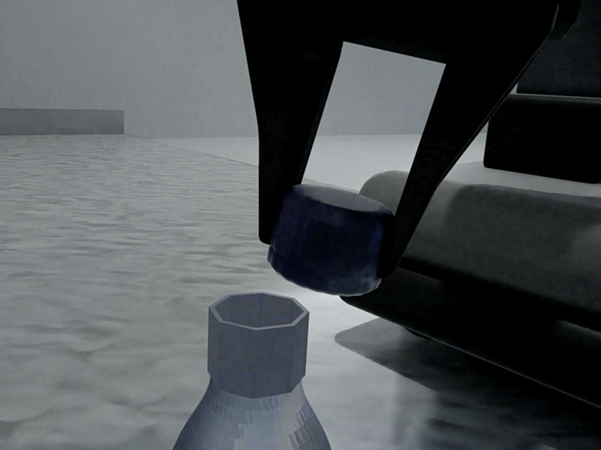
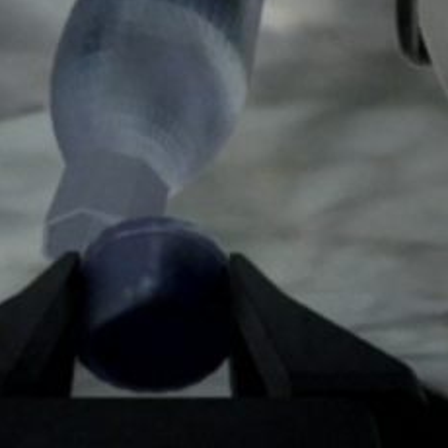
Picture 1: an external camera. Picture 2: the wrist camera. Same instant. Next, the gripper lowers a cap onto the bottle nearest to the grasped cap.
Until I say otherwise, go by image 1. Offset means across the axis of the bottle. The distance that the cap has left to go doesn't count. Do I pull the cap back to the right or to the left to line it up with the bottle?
left
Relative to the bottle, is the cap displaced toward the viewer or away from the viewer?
Away from the viewer
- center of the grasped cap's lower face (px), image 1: (321, 274)
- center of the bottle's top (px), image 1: (259, 309)
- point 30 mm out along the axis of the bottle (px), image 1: (263, 209)
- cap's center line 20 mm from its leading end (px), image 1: (337, 211)
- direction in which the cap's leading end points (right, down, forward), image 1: [-0.22, 0.94, 0.25]
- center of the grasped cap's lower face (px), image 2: (154, 263)
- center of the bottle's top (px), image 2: (97, 250)
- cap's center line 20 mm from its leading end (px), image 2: (152, 335)
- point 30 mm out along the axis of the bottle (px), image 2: (65, 353)
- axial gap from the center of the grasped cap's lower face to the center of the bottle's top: 9.9 mm
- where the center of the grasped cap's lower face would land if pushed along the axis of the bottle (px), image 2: (162, 231)
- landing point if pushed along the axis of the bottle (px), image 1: (319, 305)
